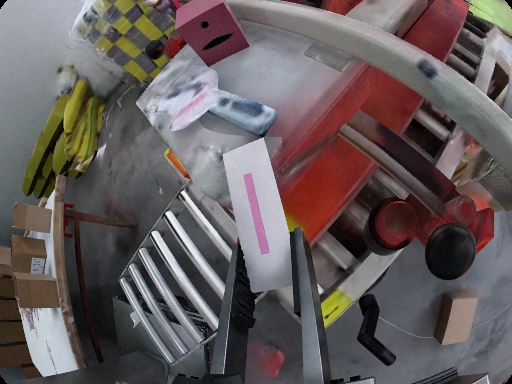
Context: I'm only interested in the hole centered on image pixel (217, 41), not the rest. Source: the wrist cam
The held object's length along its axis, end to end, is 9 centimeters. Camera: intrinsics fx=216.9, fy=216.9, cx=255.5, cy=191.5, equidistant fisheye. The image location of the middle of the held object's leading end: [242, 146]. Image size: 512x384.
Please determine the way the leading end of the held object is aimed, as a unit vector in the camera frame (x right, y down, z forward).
[-0.22, -0.93, 0.29]

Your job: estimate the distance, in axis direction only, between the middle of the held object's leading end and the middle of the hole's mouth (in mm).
114.7 mm

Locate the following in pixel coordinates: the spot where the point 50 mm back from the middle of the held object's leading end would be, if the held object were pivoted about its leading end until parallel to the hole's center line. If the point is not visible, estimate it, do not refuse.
[260, 220]

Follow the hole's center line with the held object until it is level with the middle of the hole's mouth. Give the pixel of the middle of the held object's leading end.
[218, 48]

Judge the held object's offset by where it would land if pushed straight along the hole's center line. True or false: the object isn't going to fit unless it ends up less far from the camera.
True

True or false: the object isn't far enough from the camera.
False

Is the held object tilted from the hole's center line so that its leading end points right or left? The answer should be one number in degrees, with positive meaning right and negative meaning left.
1
